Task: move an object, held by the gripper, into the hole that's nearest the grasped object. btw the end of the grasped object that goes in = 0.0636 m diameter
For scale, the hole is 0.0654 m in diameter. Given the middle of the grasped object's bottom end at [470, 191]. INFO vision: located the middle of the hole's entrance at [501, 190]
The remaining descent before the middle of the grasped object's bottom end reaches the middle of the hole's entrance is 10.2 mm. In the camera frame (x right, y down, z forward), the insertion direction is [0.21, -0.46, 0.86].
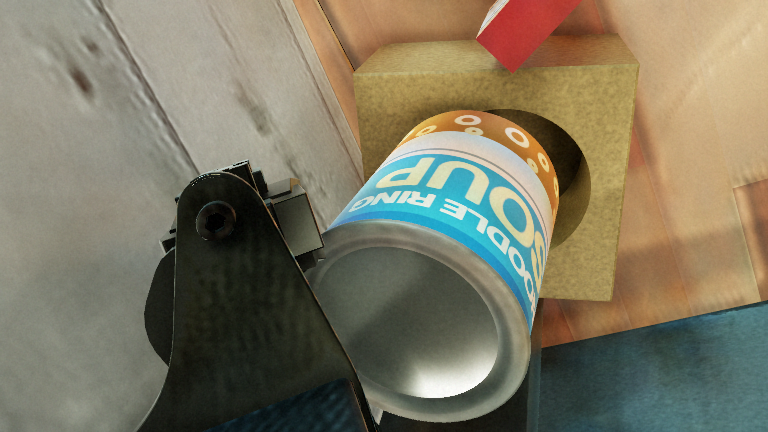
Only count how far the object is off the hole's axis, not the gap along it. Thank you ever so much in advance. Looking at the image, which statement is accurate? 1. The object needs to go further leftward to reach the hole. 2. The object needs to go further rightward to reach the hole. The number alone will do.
2
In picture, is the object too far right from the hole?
No
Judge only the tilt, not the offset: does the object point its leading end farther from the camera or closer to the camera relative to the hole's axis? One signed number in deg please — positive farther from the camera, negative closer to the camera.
-3
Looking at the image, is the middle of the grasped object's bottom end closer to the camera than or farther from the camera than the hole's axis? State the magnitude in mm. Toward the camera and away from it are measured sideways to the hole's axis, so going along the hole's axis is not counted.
2.8 mm closer
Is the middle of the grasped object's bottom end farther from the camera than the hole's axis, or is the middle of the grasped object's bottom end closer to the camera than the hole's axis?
closer
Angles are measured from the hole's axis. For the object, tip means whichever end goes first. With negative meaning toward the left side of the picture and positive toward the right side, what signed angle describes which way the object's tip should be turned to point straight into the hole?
-8°
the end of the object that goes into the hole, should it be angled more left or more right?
left
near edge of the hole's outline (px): [514, 109]
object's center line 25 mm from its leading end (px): [453, 224]
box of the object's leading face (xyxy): [390, 109, 559, 262]
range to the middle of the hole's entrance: 22.6 cm
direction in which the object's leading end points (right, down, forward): [0.35, -0.49, 0.80]
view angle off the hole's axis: 25°
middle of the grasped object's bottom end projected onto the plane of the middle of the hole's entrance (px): [472, 180]
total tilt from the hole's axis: 8°
